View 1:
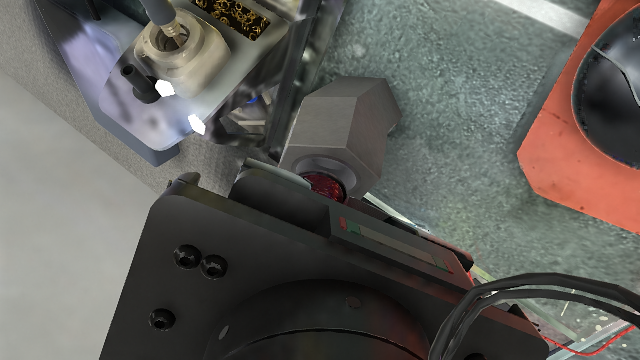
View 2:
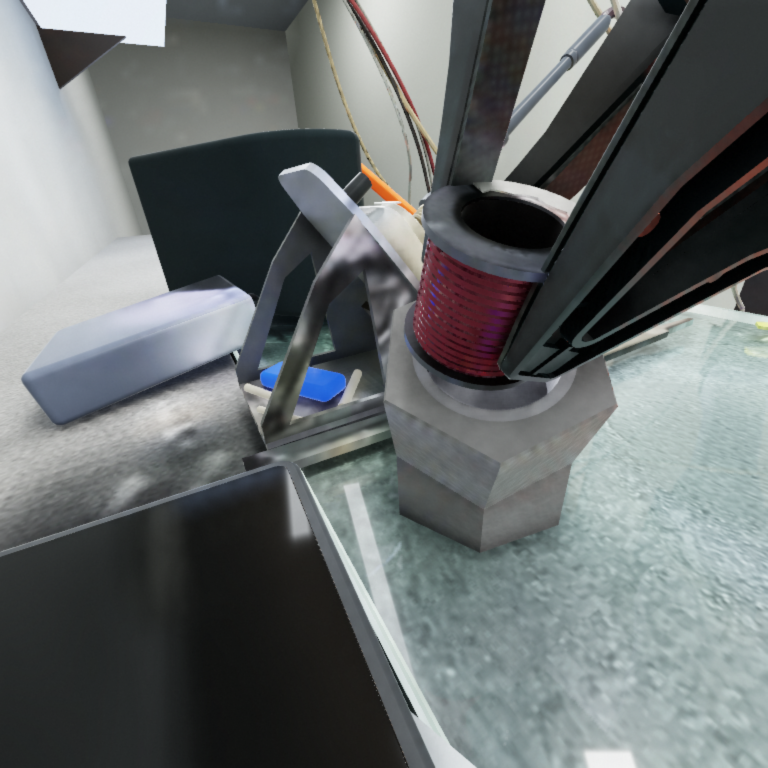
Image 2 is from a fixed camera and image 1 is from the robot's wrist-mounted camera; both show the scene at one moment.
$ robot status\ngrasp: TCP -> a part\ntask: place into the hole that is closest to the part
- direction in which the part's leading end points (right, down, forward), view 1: [0.16, -0.69, 0.71]
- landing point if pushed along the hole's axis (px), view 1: [320, 179]
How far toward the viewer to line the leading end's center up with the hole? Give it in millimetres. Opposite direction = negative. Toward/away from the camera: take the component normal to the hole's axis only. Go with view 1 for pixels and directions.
5
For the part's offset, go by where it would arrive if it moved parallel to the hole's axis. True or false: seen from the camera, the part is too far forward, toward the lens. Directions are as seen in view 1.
False
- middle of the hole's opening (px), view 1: [325, 176]
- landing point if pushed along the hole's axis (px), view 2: [470, 356]
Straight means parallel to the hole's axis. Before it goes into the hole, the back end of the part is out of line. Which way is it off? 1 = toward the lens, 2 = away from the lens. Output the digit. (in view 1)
1
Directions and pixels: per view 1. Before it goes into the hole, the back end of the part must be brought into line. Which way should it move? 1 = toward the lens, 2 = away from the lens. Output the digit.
2
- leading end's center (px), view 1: [317, 190]
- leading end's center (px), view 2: [472, 336]
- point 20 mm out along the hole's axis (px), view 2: [504, 285]
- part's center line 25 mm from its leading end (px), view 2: [511, 226]
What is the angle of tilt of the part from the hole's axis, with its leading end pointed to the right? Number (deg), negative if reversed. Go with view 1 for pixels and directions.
-1
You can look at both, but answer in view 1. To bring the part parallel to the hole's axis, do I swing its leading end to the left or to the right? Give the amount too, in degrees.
right, 1°
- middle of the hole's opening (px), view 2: [491, 350]
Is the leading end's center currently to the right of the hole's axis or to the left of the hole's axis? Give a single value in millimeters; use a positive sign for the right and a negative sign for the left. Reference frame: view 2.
-5
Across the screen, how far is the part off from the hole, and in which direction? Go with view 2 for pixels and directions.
5 mm to the left
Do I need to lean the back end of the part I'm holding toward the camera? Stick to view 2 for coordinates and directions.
Yes.
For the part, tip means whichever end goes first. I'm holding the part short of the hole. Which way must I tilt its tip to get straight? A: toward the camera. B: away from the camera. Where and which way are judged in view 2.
B
